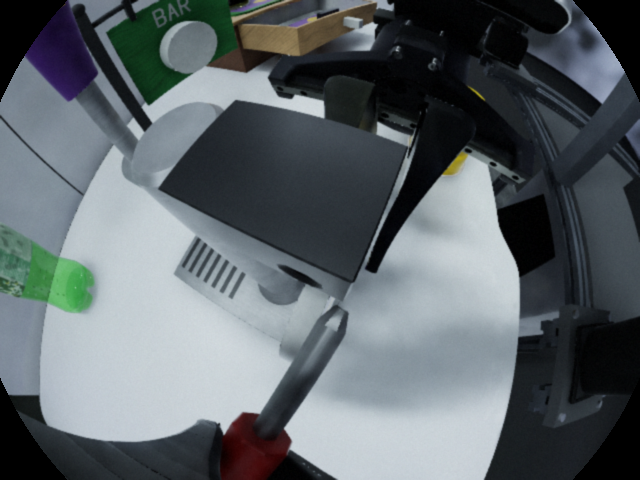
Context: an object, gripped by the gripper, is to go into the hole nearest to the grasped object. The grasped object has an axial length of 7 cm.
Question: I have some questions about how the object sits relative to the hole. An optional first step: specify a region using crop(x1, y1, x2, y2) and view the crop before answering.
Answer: crop(250, 240, 460, 450)
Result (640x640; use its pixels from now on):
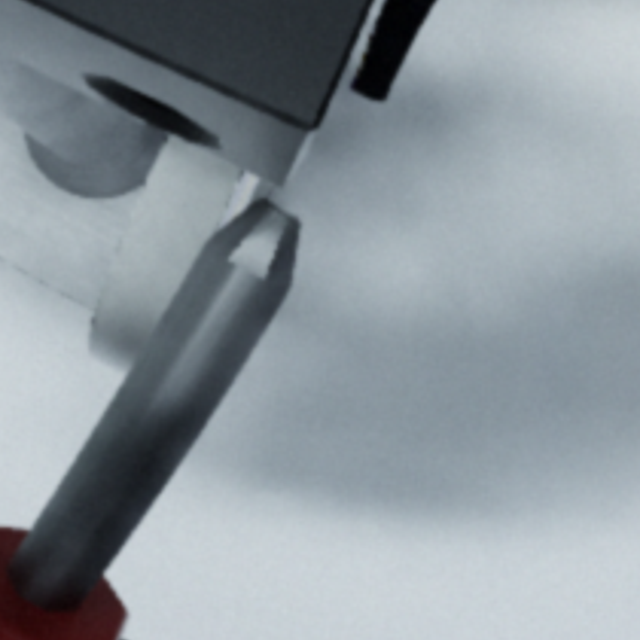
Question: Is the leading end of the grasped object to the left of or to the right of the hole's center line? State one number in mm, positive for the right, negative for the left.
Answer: 9.5
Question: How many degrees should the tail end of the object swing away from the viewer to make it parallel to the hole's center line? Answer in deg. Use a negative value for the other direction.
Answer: -12
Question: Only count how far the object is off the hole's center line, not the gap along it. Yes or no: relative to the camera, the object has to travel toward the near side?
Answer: Yes
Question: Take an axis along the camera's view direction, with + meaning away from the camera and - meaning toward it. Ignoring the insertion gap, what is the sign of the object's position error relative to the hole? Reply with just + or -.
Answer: +
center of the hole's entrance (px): (154, 107)
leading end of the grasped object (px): (280, 207)
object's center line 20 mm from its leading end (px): (131, 455)
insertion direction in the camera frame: [0.44, -0.84, 0.32]
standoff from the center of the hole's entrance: 1.7 mm
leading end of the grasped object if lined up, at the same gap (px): (141, 133)
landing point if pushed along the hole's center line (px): (292, 183)
